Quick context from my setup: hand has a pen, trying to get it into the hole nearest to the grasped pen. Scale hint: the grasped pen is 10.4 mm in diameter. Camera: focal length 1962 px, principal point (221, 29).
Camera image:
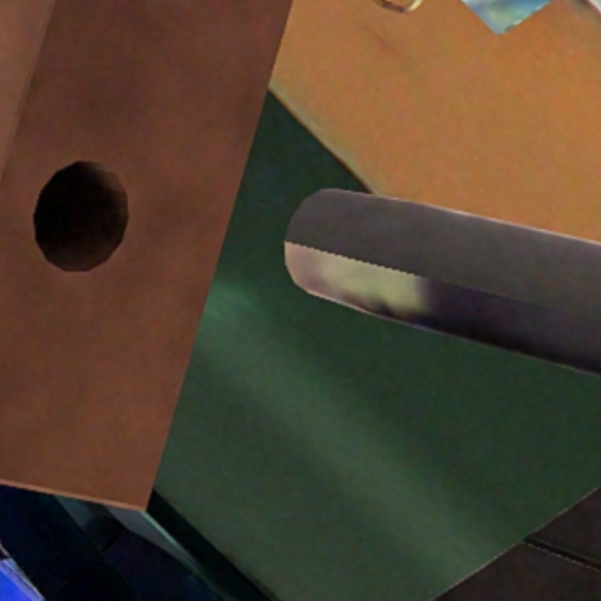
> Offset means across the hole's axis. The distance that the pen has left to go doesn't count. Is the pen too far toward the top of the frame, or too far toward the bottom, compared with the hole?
Too far toward the top
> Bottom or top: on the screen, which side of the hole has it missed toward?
top
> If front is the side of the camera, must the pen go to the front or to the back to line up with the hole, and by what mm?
To the front, 3 mm.
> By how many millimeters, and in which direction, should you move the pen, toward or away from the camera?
3 mm toward the camera
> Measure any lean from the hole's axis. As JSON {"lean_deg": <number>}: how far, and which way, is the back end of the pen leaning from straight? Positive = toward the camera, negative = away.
{"lean_deg": -3}
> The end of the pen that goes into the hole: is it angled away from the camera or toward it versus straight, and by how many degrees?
Toward the camera, 3°
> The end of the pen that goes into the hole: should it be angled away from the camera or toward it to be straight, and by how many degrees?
Away from the camera, 3°
